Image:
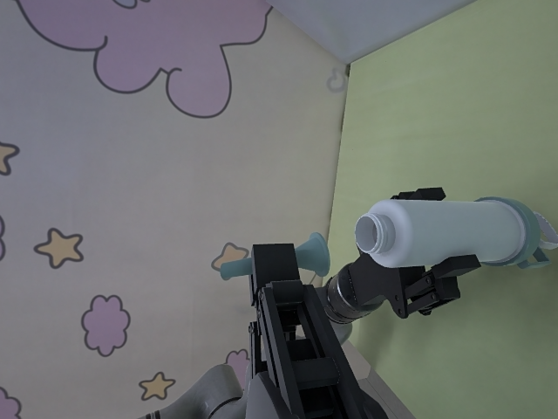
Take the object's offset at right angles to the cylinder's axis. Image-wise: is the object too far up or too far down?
Too far down
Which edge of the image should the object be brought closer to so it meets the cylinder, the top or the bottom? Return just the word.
top
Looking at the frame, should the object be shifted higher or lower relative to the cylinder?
Higher
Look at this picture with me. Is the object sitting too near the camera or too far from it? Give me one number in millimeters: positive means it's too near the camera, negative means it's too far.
+18.6 mm
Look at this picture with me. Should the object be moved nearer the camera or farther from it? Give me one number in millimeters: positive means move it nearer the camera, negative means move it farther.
-18.6 mm
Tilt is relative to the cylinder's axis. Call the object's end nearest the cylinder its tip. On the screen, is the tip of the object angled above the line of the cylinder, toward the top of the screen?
Yes
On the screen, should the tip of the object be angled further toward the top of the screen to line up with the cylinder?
No
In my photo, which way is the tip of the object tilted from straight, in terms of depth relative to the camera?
Toward the camera
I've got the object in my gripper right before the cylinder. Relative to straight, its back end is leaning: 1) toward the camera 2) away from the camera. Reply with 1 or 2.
2
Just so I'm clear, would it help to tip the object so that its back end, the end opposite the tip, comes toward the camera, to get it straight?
Yes
